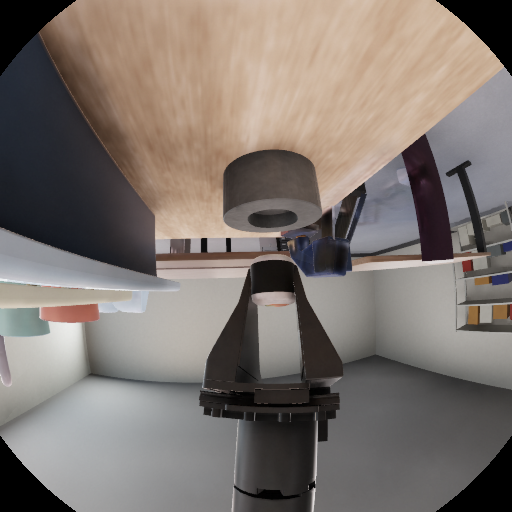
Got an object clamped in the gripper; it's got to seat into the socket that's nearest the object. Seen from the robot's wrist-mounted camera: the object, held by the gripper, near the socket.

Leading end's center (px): [272, 259]
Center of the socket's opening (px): [273, 219]
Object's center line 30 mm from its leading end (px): [274, 299]
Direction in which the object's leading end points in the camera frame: [-0.02, -0.94, 0.33]
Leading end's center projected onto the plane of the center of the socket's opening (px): [270, 224]
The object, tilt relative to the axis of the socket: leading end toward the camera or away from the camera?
Away
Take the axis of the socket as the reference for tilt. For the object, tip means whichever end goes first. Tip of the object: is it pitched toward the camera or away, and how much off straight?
Away, 10°
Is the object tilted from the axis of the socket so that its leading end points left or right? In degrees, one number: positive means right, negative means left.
1
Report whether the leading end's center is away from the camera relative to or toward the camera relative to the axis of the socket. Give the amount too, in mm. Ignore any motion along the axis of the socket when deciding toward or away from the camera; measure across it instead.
Unclear from this view: somewhere between 7.0 mm away and 17.0 mm away. A closer look or another angle would help.
